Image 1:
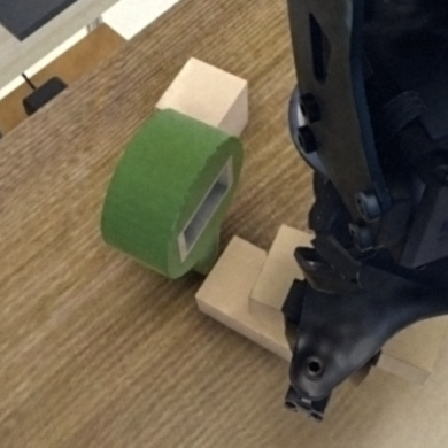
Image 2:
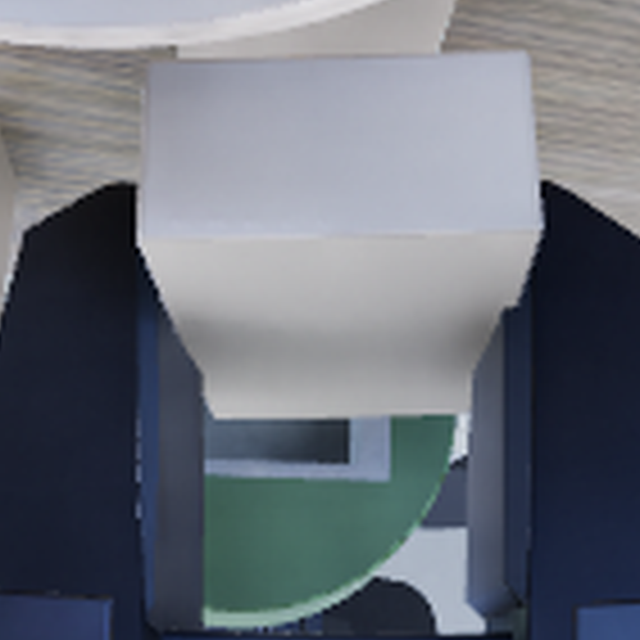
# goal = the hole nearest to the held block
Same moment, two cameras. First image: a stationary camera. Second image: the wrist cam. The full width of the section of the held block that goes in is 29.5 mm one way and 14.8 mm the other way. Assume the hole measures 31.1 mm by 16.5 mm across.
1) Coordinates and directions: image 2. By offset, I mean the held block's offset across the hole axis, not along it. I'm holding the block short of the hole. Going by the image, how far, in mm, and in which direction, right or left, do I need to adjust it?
11.3 mm, left

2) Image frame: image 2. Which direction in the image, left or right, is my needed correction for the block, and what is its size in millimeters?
Left, 11.3 mm

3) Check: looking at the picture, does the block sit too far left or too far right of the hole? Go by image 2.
Too far right

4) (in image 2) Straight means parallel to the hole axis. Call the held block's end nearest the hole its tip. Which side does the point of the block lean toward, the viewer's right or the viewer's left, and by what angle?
The viewer's right, 5°

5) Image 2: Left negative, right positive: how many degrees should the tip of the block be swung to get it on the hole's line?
-5°

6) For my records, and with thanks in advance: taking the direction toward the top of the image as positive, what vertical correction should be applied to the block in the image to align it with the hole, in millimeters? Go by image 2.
+1.4 mm

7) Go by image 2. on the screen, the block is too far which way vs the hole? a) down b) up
a
